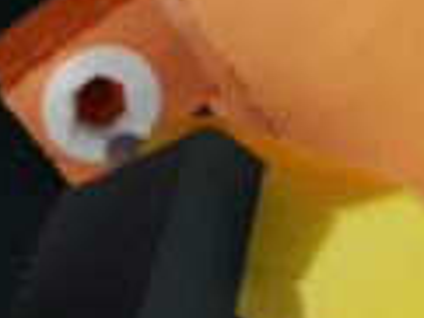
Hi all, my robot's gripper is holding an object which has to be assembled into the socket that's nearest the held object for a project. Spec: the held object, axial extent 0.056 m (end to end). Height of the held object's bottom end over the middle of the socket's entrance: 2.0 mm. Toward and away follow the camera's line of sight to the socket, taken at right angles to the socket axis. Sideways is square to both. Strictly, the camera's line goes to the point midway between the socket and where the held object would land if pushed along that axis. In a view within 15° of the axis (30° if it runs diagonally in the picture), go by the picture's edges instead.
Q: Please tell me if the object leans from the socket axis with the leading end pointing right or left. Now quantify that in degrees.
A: Left, 12 degrees

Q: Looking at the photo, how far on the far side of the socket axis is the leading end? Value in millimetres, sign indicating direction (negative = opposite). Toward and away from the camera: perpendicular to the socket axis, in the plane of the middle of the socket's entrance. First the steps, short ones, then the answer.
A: Leading end at x=113, y=146, socket at x=101, y=104
Gap along the axis ≈ 2.0 mm
Pushed straight in, it lands at x=110, y=139
Its miss has a component of 34.6 px away from the camera
Scale that way ≈ 7.33 px/mm
Offset = 34.6 / 7.33 = 4.7 mm
Final answer: 4.7

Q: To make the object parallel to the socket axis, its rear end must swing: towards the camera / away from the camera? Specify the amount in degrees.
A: Away, 6 degrees

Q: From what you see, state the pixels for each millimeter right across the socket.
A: 8.2

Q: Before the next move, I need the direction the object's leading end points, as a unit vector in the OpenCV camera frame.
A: [-0.40, 0.04, 0.91]

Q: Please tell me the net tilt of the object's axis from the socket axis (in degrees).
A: 13 degrees
